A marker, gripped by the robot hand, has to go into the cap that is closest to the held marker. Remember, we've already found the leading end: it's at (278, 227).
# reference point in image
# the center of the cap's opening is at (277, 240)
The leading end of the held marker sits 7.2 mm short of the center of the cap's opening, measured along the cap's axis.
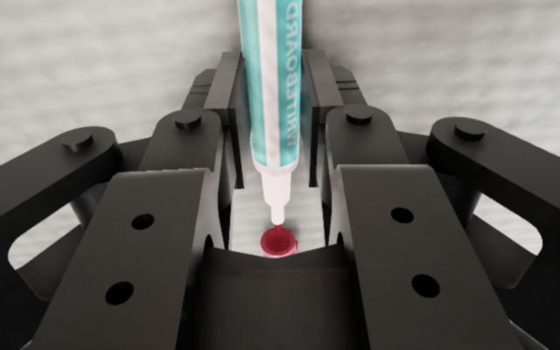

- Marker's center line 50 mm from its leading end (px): (274, 132)
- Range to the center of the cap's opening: 15.5 cm
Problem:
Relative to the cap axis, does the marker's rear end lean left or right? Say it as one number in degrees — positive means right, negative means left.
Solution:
0
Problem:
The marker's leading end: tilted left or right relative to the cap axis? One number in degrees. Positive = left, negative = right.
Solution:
0
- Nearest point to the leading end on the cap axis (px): (277, 230)
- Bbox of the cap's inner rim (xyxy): [264, 230, 291, 251]
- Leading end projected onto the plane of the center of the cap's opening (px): (278, 237)
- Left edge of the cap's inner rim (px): (264, 241)
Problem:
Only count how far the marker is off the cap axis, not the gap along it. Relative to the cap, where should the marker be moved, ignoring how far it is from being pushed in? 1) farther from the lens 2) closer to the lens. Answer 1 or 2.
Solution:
2
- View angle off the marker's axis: 38 degrees
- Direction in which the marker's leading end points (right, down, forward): [0.02, 0.73, 0.69]
